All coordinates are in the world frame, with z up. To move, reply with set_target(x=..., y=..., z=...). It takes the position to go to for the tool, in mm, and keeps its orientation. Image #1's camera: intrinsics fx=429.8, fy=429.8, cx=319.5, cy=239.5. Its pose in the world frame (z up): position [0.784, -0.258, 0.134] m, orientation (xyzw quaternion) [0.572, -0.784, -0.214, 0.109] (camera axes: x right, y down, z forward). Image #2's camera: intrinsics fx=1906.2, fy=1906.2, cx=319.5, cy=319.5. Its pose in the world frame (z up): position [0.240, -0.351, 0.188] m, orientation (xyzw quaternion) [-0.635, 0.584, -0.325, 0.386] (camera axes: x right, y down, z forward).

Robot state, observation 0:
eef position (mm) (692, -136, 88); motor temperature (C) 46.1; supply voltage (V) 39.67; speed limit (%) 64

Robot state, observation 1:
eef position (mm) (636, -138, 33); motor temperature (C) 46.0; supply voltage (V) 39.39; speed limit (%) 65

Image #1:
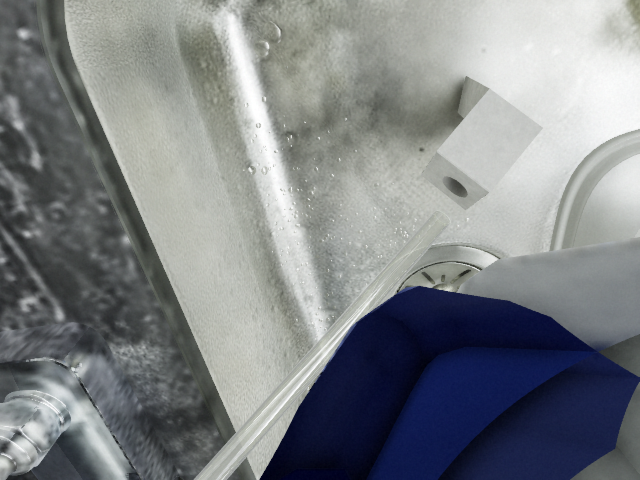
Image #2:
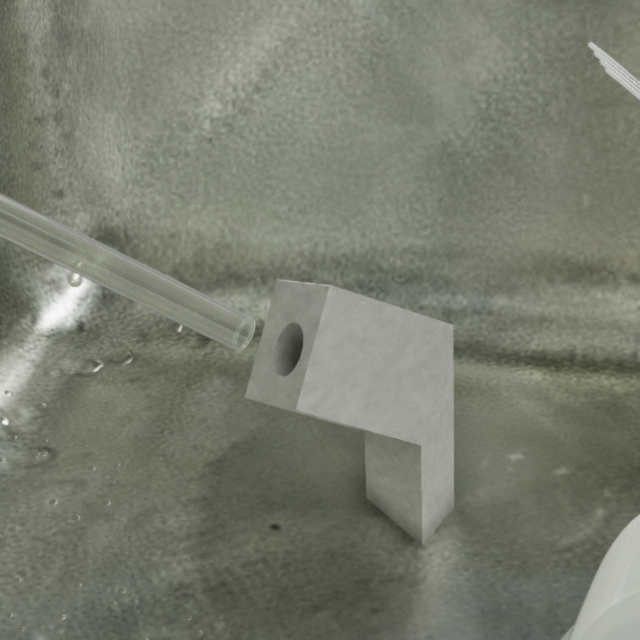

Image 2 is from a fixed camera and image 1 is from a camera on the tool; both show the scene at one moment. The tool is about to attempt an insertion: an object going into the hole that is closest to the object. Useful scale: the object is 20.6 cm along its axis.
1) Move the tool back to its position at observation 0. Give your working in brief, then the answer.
Now at (636, -138, 33)
Move by (56, 2, 55)
x: 636 + 56 = 692
y: -138 + 2 = -136
z: 33 + 55 = 88
Answer: set_target(x=692, y=-136, z=88)
